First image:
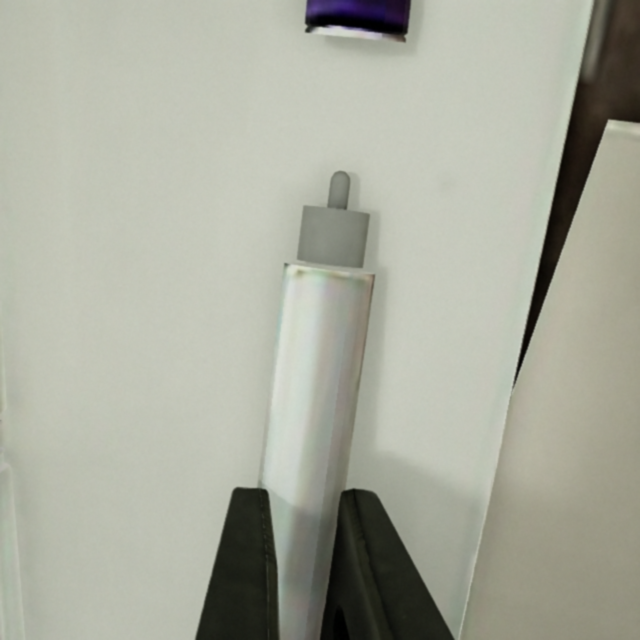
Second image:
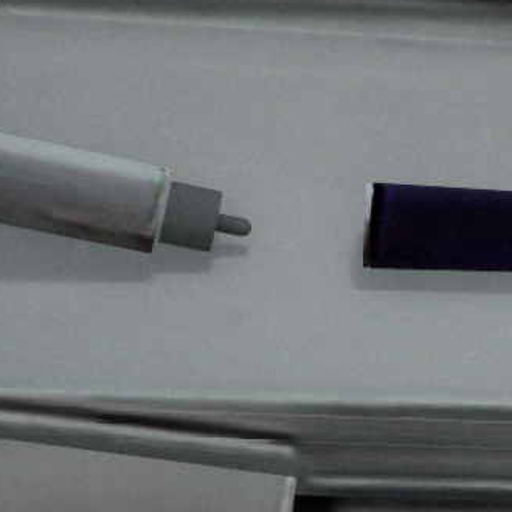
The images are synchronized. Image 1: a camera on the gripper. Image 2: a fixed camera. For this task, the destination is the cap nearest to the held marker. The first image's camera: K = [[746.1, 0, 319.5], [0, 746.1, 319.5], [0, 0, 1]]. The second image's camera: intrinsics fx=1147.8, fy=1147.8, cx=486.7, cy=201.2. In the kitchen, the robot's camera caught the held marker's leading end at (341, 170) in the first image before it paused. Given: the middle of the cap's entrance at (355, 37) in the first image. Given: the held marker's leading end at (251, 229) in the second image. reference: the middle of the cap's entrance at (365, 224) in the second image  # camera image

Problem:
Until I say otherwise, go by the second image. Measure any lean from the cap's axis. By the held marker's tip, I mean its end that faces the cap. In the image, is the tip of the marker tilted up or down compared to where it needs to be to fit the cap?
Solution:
down
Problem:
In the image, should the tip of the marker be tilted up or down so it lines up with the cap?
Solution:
up
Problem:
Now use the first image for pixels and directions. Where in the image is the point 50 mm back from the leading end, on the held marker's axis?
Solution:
(296, 519)
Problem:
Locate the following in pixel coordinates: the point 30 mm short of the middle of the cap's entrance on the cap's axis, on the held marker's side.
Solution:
(331, 265)
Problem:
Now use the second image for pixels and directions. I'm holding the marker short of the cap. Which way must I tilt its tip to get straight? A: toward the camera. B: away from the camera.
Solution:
A
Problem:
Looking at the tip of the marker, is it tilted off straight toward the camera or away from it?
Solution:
Away
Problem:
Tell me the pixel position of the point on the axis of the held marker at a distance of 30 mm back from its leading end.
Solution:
(43, 186)
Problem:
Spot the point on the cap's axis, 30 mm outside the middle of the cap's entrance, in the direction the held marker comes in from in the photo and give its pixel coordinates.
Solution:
(162, 215)
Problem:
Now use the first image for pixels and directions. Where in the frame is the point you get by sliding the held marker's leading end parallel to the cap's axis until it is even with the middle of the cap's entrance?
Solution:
(355, 37)
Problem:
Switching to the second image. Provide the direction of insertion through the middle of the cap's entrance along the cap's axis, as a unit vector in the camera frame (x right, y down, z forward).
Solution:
[1.00, 0.05, 0.07]
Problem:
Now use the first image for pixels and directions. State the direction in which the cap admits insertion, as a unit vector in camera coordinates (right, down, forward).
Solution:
[0.09, -0.93, -0.36]
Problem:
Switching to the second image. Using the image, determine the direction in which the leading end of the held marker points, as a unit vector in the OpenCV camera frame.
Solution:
[0.94, 0.21, 0.26]
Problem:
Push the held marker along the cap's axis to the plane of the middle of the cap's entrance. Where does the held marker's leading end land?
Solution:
(365, 234)
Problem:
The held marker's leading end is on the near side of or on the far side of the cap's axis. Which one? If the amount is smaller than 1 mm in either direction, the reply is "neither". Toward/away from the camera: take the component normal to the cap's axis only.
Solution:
Far side
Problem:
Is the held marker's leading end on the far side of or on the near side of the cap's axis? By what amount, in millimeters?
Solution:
Far side, 2.0 mm
